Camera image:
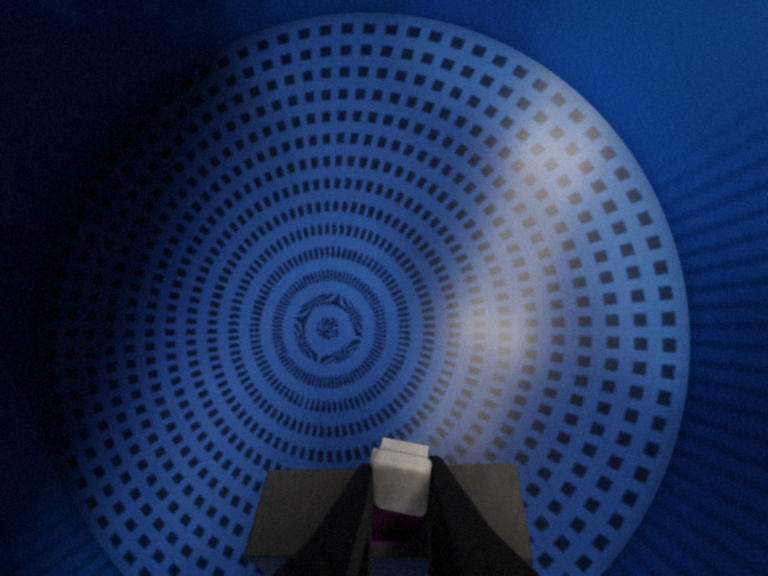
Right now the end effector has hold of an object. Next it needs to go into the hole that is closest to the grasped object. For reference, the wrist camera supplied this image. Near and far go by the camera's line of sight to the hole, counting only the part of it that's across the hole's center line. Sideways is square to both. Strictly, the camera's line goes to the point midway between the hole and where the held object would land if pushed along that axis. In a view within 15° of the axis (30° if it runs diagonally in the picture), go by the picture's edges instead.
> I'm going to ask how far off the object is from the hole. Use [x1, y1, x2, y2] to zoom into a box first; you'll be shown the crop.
[300, 396, 480, 576]
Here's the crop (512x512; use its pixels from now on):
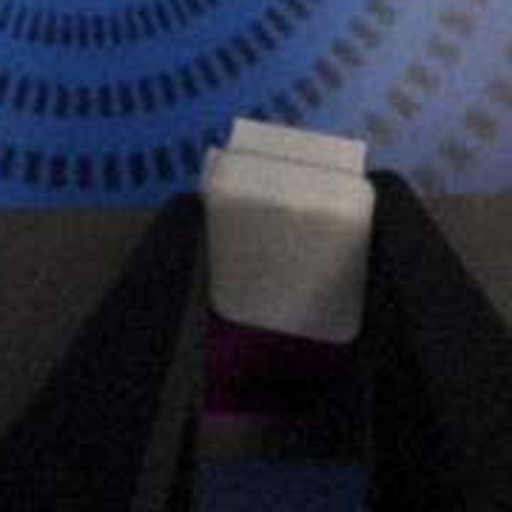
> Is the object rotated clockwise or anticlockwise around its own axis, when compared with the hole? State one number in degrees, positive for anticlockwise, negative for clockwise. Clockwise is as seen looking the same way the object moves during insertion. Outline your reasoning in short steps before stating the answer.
Across its leading end, its midline runs from (219, 284) to (359, 313)
Matched to the hole, that would run from (217, 293) to (360, 303)
So it's rolled about 8° clockwise
Answer: -8
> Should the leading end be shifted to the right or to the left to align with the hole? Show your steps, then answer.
Leading end at (288, 298), hole at (246, 366)
Gap along the axis ≈ 8.7 mm
Pushed straight in, it lands at (304, 336)
Its miss has a component of 65.5 px to the right
Scale that way ≈ 10.65 px/mm
Offset = 65.5 / 10.65 = 6.2 mm
Answer: Left
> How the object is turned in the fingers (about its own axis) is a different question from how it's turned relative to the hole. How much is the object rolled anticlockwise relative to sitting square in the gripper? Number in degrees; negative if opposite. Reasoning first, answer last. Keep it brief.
Across its leading end, its midline runs from (219, 284) to (359, 313)
Square in the fingers, that would run from (217, 296) to (359, 301)
So it's rolled about 10° clockwise
Answer: -10
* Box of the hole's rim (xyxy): [160, 322, 334, 413]
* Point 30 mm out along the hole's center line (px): (172, 222)
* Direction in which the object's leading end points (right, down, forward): [0.01, 0.78, 0.63]
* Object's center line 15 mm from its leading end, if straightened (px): (257, 223)
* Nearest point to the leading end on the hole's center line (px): (227, 330)
